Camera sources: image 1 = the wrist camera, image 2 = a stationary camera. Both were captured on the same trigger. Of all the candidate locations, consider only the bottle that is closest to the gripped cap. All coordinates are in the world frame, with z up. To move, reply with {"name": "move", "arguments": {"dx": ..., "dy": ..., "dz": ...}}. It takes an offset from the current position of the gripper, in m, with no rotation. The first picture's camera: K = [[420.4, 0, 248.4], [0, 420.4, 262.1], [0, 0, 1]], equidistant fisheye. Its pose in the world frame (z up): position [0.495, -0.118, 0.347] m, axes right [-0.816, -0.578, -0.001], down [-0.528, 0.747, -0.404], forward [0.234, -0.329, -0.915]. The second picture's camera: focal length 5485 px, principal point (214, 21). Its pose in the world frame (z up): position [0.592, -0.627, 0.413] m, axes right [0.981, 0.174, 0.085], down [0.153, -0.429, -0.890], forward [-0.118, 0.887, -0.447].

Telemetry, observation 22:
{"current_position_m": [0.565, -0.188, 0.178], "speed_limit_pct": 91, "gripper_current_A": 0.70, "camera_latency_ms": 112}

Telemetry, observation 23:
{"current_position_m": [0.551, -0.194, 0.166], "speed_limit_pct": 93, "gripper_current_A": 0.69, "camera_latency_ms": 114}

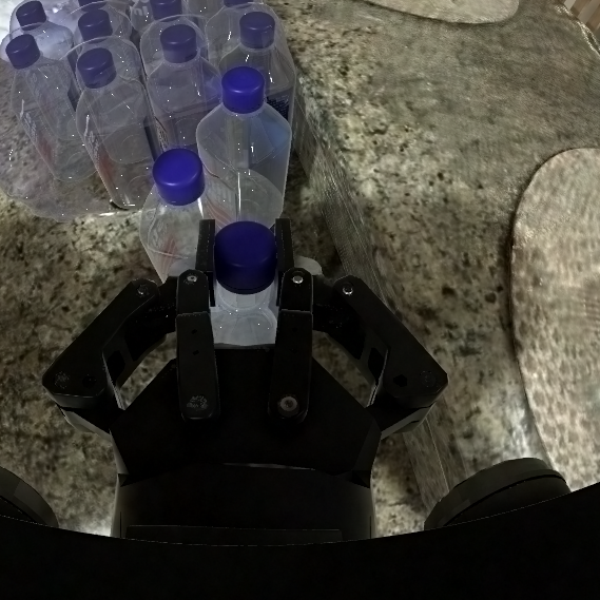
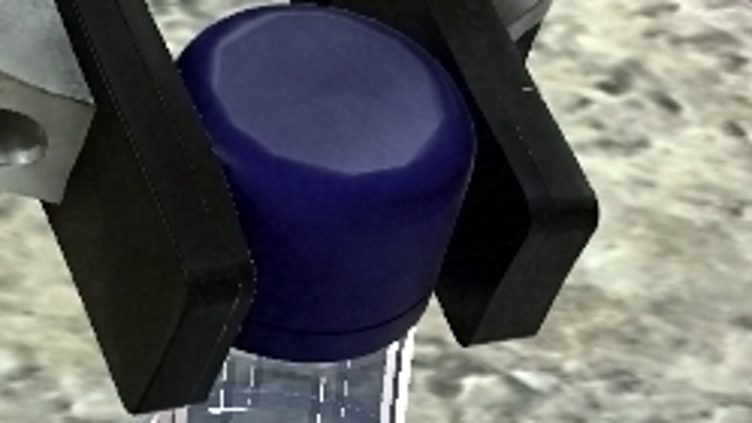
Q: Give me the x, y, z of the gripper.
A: [0.551, -0.194, 0.166]

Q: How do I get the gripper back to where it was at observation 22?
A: {"name": "move", "arguments": {"dx": 0.014, "dy": 0.006, "dz": 0.012}}

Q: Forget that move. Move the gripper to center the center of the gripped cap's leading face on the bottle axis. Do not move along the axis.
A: {"name": "move", "arguments": {"dx": 0.002, "dy": 0.001, "dz": 0.000}}

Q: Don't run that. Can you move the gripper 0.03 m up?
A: {"name": "move", "arguments": {"dx": 0.000, "dy": 0.000, "dz": 0.030}}
